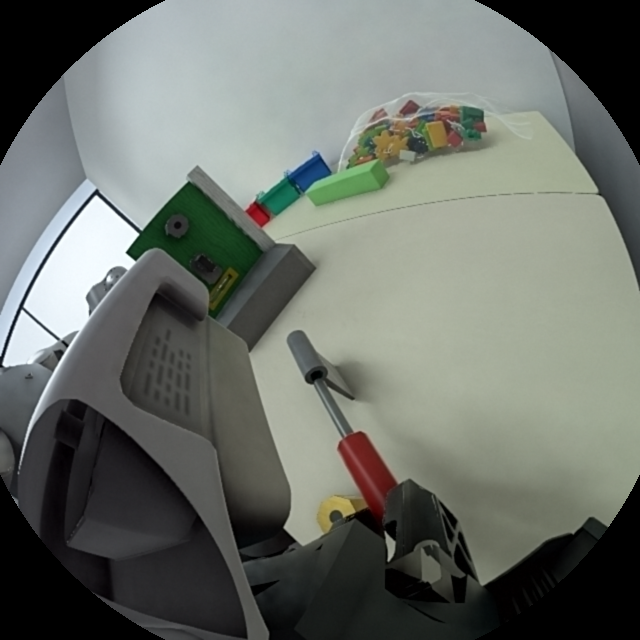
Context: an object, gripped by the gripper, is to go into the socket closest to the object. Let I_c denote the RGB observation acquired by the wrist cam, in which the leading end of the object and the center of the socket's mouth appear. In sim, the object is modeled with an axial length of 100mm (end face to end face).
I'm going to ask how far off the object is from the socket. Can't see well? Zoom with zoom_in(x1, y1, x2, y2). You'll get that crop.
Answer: zoom_in(260, 330, 360, 430)
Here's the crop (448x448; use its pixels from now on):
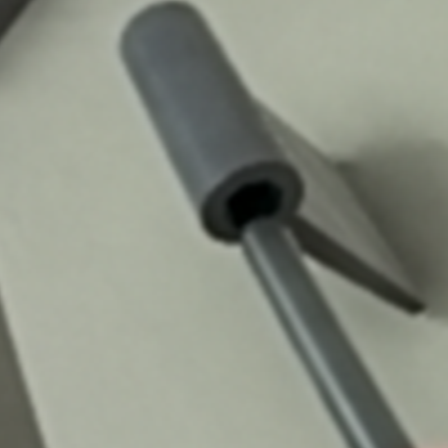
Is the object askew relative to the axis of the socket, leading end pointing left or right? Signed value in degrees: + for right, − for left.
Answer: -0.2
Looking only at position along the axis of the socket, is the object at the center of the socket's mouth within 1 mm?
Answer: yes
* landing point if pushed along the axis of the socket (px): [256, 225]
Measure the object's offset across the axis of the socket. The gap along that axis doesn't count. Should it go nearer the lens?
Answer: Yes
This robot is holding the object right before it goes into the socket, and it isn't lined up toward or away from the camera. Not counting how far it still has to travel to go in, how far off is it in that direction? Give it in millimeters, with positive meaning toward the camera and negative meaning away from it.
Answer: -4.5 mm
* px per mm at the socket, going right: 6.8
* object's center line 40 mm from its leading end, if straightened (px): [372, 433]
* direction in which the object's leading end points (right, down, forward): [-0.37, -0.48, 0.80]
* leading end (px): [257, 227]
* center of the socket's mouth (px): [253, 204]
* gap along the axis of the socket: 0.3 mm
